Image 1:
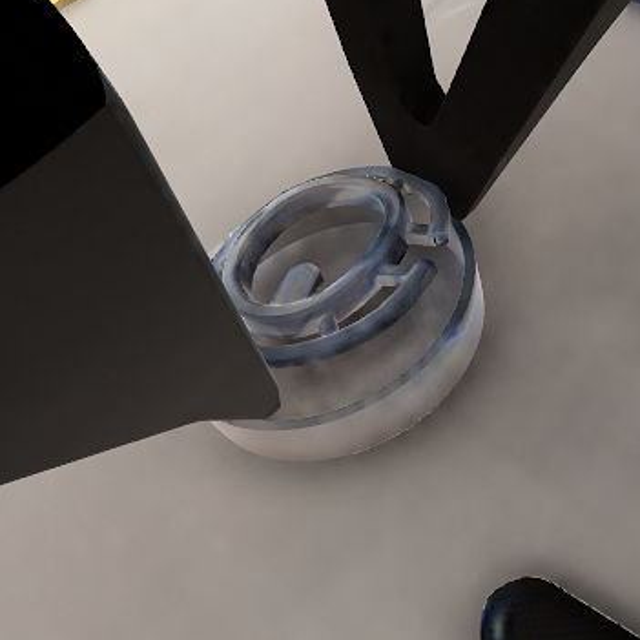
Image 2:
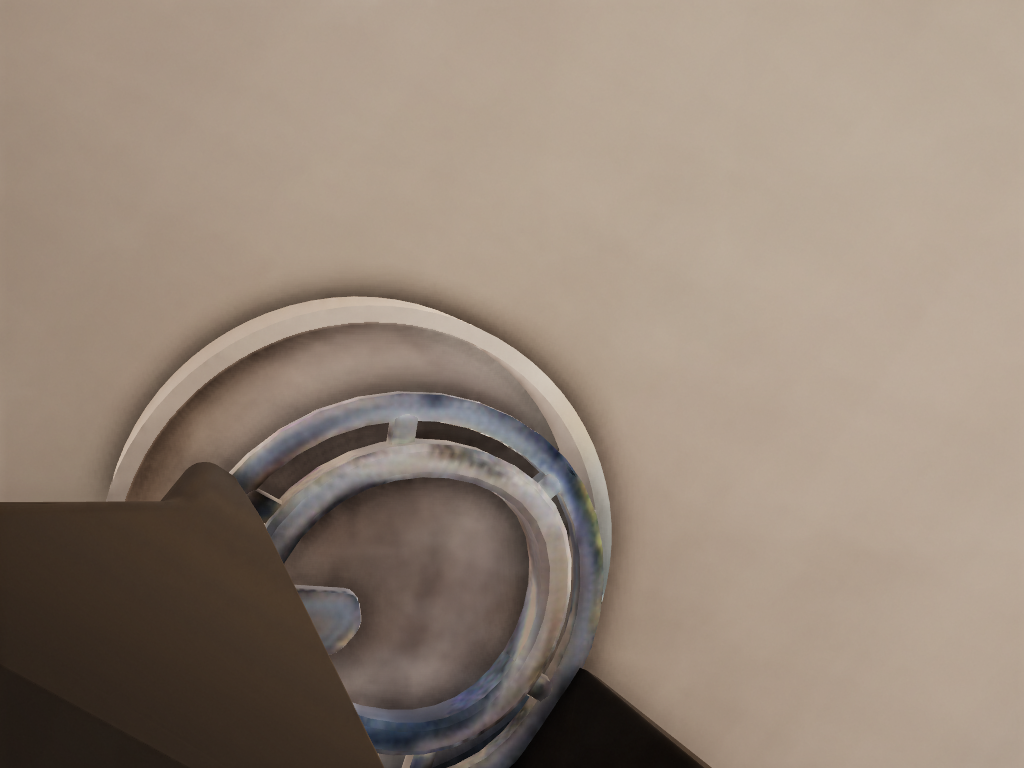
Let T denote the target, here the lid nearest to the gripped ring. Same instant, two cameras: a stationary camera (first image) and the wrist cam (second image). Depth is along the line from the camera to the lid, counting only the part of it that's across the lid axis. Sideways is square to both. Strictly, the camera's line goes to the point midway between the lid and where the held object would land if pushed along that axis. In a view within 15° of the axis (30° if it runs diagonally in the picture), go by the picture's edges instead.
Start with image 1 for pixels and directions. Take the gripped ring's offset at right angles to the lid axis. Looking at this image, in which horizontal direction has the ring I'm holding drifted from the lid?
To the right.

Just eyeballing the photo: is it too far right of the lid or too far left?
It's too far right.

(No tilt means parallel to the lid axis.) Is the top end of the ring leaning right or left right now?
Left

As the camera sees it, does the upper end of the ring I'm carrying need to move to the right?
Yes

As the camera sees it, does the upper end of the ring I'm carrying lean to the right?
No

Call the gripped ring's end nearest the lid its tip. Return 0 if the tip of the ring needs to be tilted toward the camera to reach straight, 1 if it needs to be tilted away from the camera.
1
